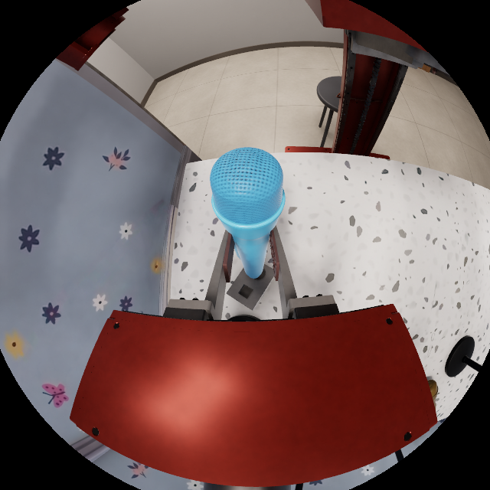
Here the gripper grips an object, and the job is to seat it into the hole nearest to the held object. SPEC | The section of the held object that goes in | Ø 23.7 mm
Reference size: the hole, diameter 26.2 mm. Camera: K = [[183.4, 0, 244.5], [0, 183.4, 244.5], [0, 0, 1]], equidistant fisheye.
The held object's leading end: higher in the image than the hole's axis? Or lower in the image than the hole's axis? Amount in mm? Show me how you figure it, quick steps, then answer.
Leading end at [254, 272], hole at [258, 272]
Gap along the axis ≈ 3.6 mm
Pushed straight in, it lands at [254, 272]
Its miss has a component of 0.2 px down in the image
Scale that way ≈ 0.56 px/mm
Offset = 0.2 / 0.56 = 0.4 mm
So: 0.4 mm lower

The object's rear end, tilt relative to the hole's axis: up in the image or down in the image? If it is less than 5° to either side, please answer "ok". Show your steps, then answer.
Leading end at [254, 272]
50 mm back along its center line: [253, 263]
If it were straight, that would be at [252, 263]
The difference has a component of 0.4 px up in the image
At about 0.67 px/mm, that's 0.4 / 0.67 = 0.6 mm
Its rear end leans asin(0.6 / 50) = 1° that way, so its leading end points down in the image
So: ok

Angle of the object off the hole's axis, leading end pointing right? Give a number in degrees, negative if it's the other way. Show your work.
Leading end at [254, 272]
50 mm back along its center line: [253, 263]
If it were straight, that would be at [252, 263]
The difference has a component of 0.6 px right
At about 0.7 px/mm, that's 0.6 / 0.7 = 0.9 mm
Its rear end leans asin(0.9 / 50) = 1° that way, so its leading end points left
So: -1

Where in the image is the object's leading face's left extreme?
[247, 272]

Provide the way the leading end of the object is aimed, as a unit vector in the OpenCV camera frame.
[0.07, 0.40, 0.92]

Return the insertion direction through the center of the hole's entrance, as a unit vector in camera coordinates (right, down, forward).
[0.09, 0.38, 0.92]
